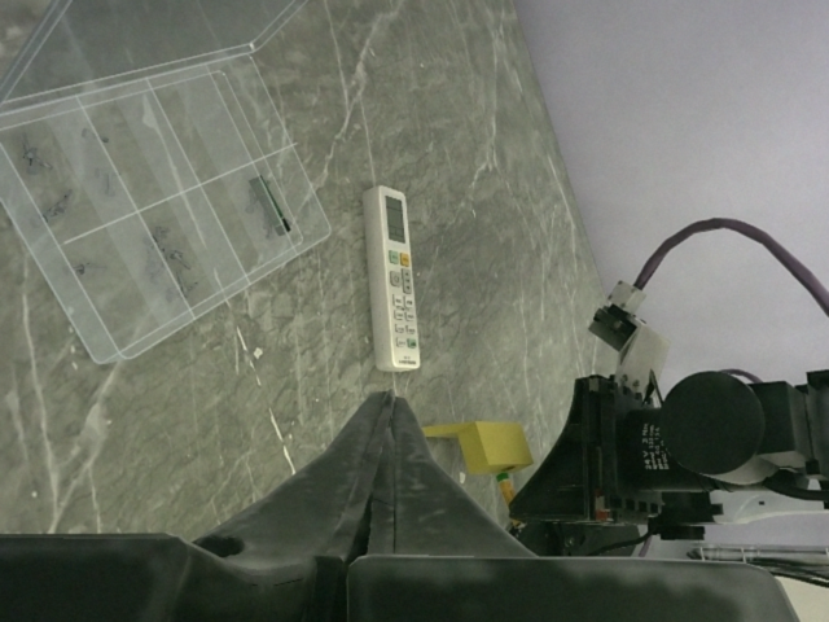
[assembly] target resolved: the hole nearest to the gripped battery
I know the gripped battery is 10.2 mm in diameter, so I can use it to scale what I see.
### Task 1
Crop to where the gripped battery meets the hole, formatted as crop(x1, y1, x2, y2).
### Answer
crop(430, 390, 560, 520)
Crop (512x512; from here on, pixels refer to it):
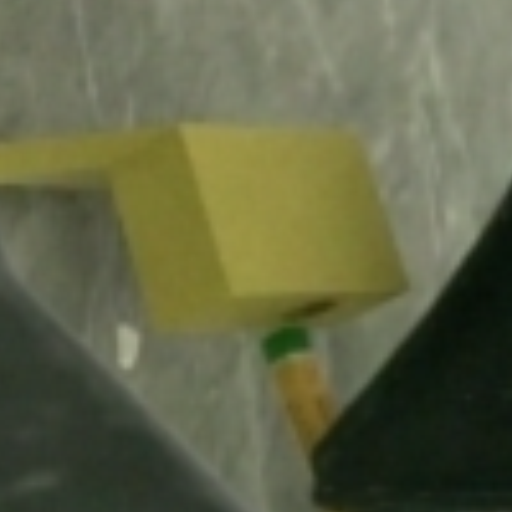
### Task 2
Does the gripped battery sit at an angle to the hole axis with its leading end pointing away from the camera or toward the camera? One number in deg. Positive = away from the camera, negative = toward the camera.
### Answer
+8
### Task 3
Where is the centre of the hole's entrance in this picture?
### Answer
(307,311)
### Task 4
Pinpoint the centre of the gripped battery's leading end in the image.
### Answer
(280,332)
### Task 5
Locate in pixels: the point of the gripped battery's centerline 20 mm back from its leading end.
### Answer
(316,423)
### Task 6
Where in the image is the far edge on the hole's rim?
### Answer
(309,318)
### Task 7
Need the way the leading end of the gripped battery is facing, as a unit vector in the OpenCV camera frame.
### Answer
[-0.28, -0.77, 0.57]
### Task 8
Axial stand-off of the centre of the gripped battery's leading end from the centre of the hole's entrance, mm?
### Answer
2.4 mm
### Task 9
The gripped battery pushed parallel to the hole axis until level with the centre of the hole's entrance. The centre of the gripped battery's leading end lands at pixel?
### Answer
(277,320)
